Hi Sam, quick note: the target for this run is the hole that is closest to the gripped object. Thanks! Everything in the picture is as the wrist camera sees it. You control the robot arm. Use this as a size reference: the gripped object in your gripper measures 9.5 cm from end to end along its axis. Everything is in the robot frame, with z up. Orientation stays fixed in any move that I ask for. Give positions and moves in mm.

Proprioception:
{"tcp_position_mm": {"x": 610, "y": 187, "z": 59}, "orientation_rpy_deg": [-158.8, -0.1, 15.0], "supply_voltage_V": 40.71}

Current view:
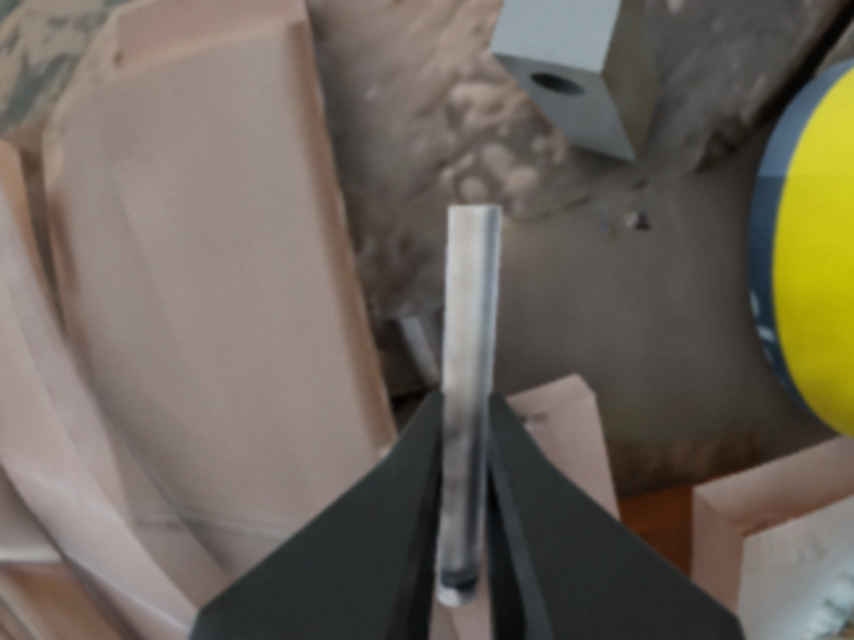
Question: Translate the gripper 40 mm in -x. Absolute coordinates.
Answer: {"x": 570, "y": 187, "z": 59}
